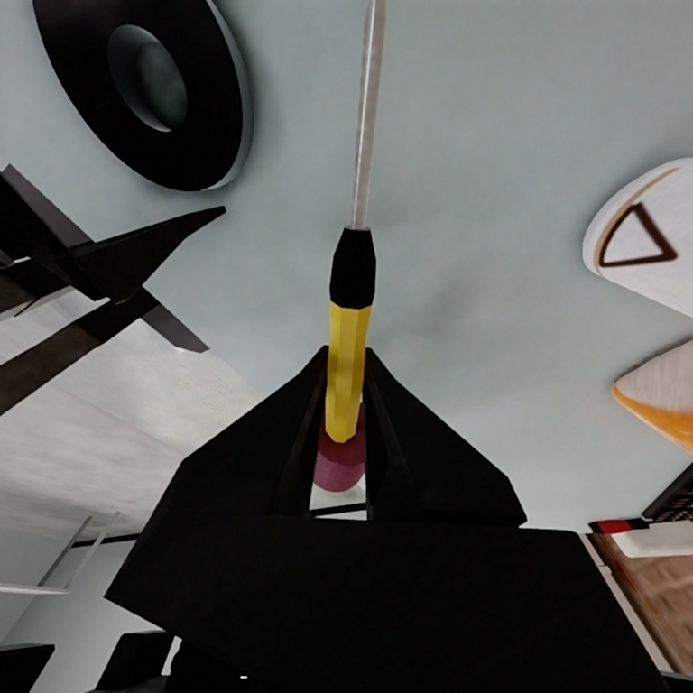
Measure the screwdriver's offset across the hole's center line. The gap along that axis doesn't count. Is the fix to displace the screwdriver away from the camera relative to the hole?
Yes
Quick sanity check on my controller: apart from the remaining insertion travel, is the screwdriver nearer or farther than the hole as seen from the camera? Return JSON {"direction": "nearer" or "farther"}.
{"direction": "nearer"}
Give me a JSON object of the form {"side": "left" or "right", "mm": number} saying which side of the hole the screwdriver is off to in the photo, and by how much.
{"side": "left", "mm": 2.0}
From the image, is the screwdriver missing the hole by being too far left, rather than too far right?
Yes
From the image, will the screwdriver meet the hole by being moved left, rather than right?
No
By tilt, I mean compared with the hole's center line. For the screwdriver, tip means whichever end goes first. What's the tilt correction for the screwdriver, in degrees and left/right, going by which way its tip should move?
8° left
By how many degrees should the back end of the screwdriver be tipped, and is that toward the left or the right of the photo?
8°, toward the right.
